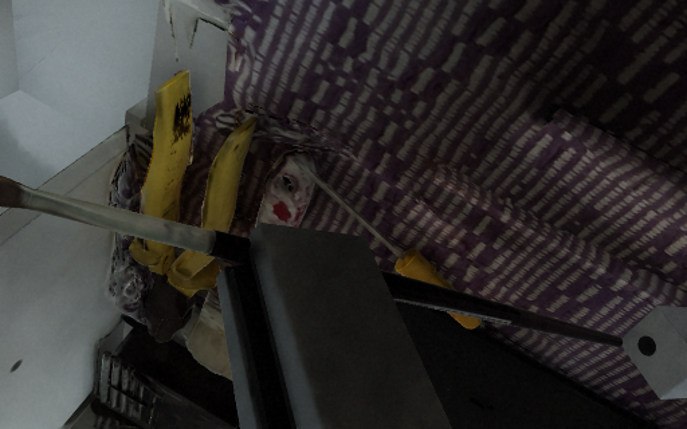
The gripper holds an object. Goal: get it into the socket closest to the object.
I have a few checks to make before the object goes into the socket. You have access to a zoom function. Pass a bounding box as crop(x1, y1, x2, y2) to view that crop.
crop(520, 280, 660, 420)
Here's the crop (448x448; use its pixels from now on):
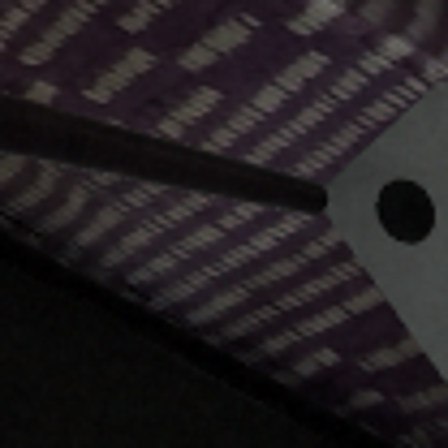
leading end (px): (318, 199)
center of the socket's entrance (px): (405, 211)
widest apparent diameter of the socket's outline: 62 px
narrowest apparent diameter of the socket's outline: 51 px
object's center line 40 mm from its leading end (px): (65, 138)
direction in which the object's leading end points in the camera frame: [0.81, 0.26, 0.52]
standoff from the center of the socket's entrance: 4.4 mm
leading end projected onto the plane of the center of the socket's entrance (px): (349, 199)
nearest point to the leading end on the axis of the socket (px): (374, 211)
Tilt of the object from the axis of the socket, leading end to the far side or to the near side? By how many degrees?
far side, 10°
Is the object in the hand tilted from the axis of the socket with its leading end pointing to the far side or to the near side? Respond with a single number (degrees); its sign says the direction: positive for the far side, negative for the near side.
10
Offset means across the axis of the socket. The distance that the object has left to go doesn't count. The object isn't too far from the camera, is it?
Yes, it is.
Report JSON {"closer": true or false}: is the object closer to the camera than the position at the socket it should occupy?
{"closer": false}
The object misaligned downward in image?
No
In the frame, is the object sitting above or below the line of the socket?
Above
